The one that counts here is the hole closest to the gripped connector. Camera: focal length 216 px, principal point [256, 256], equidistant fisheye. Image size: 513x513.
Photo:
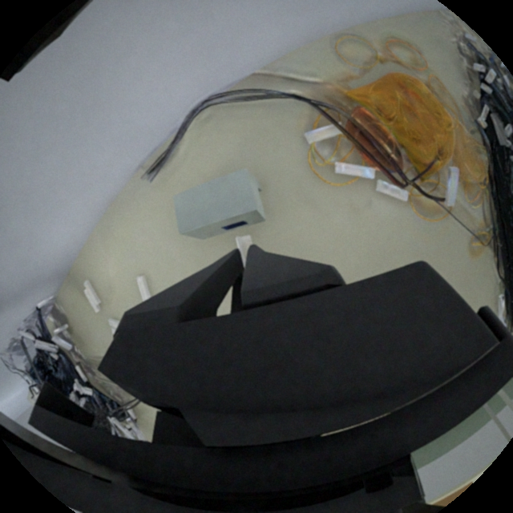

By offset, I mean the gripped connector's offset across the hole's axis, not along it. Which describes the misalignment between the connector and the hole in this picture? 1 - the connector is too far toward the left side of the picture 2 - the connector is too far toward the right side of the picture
2
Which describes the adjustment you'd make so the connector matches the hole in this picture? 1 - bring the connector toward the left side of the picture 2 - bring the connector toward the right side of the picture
1
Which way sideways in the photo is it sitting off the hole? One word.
right
